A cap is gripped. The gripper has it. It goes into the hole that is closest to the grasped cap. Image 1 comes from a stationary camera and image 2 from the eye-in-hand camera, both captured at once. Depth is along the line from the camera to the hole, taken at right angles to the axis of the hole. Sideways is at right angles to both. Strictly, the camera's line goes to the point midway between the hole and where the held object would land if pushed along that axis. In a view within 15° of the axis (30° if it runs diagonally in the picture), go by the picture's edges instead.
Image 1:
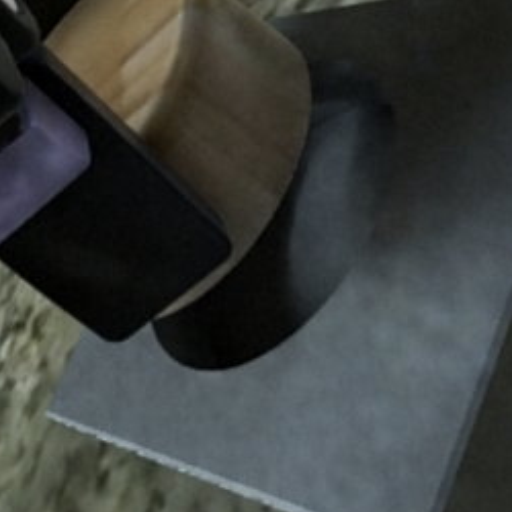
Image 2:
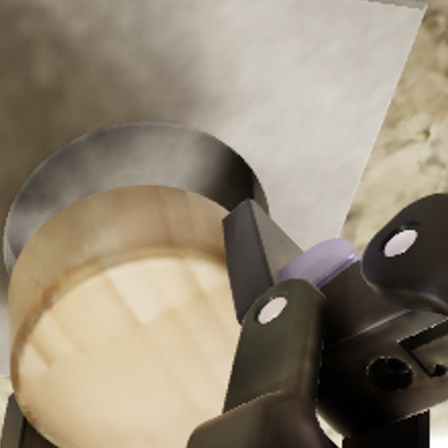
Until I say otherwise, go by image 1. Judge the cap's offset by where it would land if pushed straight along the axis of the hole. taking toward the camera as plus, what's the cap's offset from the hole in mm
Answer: -5.3 mm

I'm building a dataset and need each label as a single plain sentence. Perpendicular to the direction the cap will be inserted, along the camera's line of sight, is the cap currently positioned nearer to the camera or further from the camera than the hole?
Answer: It is positioned further from the camera.

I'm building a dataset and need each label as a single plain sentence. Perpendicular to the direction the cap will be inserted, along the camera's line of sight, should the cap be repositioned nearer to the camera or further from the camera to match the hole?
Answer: It should be repositioned nearer to the camera.
